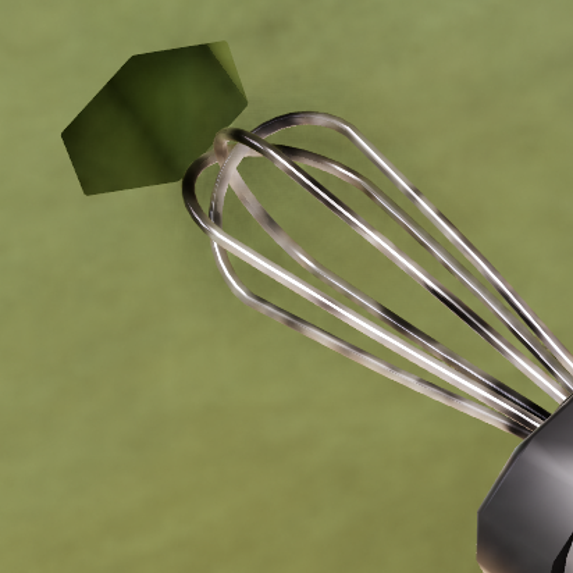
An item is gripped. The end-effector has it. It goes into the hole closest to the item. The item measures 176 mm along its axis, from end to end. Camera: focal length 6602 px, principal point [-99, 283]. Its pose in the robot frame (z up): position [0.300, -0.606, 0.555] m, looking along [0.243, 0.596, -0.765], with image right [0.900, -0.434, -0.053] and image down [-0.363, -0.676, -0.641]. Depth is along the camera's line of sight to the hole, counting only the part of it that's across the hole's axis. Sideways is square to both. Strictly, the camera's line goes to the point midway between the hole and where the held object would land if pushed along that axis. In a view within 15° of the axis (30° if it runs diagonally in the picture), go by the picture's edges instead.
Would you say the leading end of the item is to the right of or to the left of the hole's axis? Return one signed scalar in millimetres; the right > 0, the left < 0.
2.6

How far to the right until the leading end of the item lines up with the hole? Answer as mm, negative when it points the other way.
-2.6

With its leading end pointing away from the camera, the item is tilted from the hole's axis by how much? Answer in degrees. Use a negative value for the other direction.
1.0

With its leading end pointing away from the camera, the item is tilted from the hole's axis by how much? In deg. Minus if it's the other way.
1.0

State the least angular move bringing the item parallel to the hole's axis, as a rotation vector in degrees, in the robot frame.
[6, 0, -13]

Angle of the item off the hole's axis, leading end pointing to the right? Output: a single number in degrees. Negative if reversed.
-14.8

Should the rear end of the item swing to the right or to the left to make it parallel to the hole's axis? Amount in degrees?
Left, 14.8°

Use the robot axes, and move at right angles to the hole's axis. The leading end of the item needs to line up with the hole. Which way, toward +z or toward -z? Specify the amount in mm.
+z, 1.2 mm

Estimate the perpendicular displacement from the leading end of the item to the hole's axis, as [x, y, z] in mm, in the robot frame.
[-3.3, 0.0, 1.2]

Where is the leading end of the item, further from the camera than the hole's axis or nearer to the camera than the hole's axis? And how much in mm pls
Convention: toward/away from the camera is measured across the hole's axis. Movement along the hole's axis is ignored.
Further, 2.3 mm

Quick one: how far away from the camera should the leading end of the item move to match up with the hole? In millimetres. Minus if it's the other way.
-2.3
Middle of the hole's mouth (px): [155, 119]
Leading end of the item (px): [213, 151]
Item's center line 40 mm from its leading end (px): [515, 378]
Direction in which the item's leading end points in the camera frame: [-0.62, -0.50, 0.60]
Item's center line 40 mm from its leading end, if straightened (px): [427, 459]
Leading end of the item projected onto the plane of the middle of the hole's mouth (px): [188, 115]
